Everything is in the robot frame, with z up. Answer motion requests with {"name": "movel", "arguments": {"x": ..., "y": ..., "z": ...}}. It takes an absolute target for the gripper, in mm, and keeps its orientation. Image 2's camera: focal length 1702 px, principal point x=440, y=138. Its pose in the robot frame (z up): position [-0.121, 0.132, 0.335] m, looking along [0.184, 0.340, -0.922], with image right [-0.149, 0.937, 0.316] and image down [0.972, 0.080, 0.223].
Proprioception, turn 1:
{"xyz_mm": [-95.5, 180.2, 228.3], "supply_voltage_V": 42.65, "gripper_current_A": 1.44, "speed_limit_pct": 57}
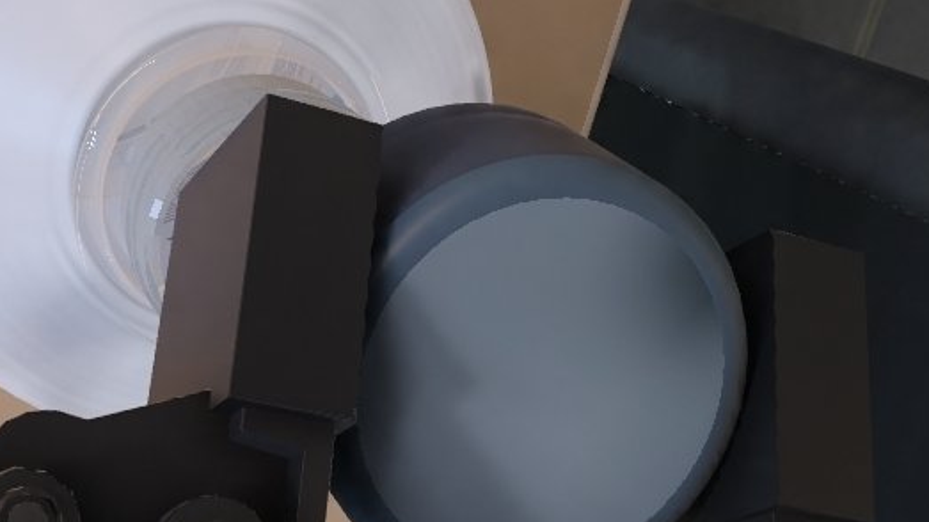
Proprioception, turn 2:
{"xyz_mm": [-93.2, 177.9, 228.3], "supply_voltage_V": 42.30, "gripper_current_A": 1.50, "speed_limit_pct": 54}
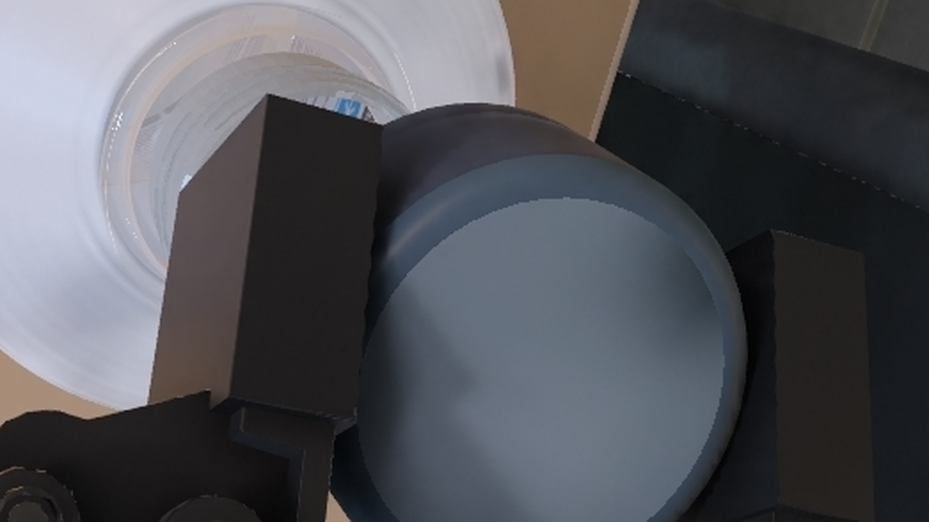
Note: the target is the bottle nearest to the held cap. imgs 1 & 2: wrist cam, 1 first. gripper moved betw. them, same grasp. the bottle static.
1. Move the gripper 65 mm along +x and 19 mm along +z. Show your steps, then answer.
Now at [-93.2, 177.9, 228.3]
Move by [65.0, 0.0, 19.0]
x: -93.2 + 65.0 = -28.2
y: 177.9 + 0.0 = 177.9
z: 228.3 + 19.0 = 247.3
Final answer: {"name": "movel", "arguments": {"x": -28.2, "y": 177.9, "z": 247.3}}

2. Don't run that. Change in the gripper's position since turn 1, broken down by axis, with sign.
[2.3, -2.3, 0.0]
